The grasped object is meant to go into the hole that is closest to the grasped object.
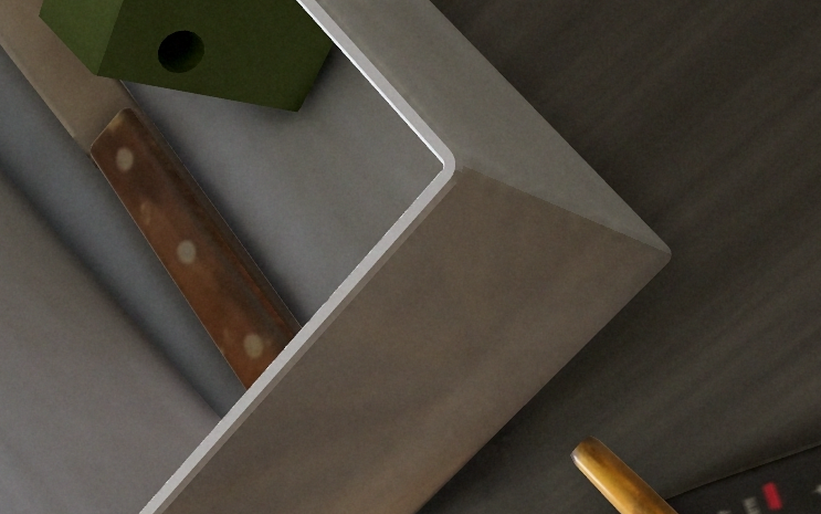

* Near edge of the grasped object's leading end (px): [579, 443]
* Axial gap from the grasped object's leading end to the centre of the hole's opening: 132.1 mm
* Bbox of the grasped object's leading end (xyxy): [568, 433, 592, 457]
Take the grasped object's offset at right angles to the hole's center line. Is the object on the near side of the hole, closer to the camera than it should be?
No
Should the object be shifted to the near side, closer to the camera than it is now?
Yes
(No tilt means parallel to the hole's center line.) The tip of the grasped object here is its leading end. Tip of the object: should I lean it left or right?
Right.
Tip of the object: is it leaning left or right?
Left.
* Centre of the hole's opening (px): [181, 52]
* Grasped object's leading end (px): [580, 445]
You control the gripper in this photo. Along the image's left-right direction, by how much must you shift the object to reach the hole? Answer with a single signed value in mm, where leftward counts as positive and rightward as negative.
+3.9 mm
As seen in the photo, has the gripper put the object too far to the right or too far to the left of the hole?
It has put it too far to the right.
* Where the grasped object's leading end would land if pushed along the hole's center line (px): [199, 46]
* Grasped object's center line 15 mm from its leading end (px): [628, 492]
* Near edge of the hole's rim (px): [166, 36]
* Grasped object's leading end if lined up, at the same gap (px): [567, 456]
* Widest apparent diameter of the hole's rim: 48 px
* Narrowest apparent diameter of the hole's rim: 41 px
